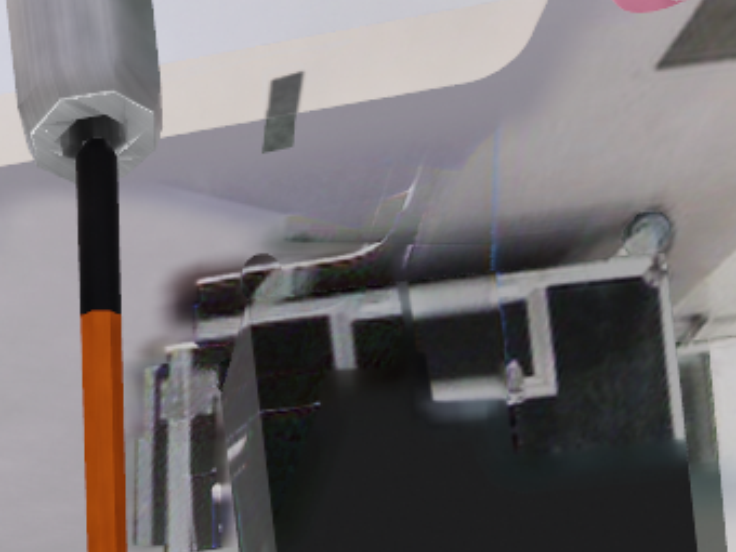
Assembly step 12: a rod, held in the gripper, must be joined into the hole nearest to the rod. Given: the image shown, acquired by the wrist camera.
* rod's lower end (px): [96, 143]
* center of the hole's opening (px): [94, 141]
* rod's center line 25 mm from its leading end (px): [100, 302]
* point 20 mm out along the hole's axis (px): [107, 259]
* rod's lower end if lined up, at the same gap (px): [95, 155]
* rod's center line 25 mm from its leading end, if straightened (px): [112, 293]

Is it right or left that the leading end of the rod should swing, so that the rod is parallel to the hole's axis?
left

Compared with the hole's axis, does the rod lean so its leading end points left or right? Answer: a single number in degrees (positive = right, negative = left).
5

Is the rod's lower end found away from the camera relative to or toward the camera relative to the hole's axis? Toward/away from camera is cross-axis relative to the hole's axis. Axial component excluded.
toward

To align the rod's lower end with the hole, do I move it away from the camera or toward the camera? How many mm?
2.9 mm away

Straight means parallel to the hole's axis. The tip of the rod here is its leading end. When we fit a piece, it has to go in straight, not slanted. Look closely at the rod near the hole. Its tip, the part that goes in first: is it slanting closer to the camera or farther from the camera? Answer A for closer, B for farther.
A

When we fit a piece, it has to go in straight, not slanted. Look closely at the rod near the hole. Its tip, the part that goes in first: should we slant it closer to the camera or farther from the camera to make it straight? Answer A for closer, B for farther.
B
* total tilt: 8 degrees
